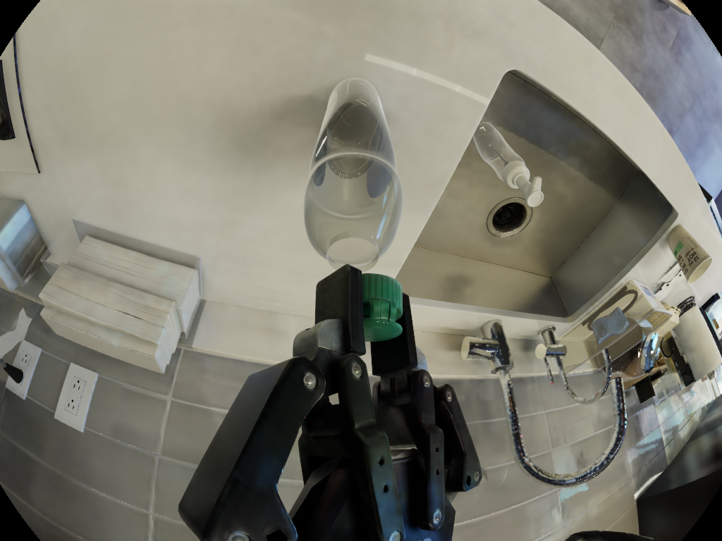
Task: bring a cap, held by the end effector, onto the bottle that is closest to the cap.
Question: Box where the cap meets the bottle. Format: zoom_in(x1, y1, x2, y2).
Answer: zoom_in(310, 200, 470, 360)
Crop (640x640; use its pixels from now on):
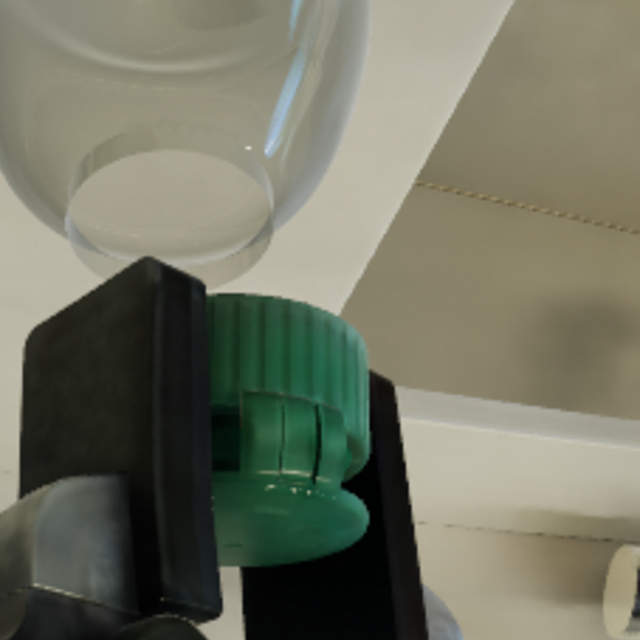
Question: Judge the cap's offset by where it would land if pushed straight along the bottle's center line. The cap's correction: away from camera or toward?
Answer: Toward the camera.
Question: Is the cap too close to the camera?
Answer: No.
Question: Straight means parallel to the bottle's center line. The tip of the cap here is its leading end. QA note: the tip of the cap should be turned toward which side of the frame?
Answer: Left
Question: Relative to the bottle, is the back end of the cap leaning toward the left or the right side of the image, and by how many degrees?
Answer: Toward the left side, 3 degrees
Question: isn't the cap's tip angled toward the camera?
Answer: yes
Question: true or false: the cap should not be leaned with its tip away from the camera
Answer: false
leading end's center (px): (235, 356)
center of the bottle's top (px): (169, 200)
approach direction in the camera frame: [-0.02, -0.75, 0.66]
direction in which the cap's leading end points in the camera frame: [0.02, -0.87, 0.50]
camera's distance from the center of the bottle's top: 13.2 cm
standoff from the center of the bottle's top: 14.1 mm
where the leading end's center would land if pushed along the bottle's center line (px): (230, 263)
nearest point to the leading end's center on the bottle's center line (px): (170, 294)
